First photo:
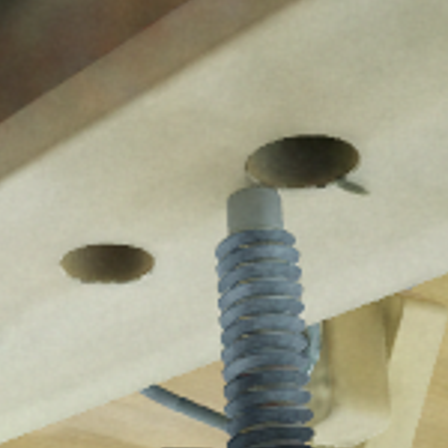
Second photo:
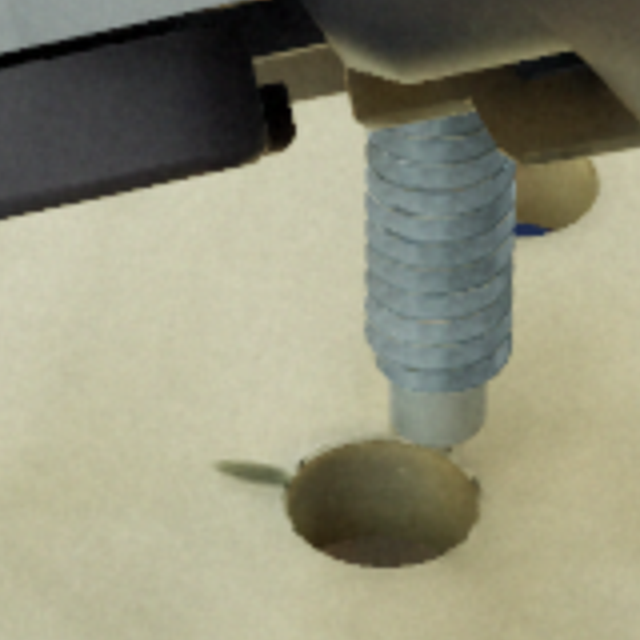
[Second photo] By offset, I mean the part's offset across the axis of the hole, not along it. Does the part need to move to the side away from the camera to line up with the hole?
No
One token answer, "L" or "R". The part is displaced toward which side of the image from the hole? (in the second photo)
R
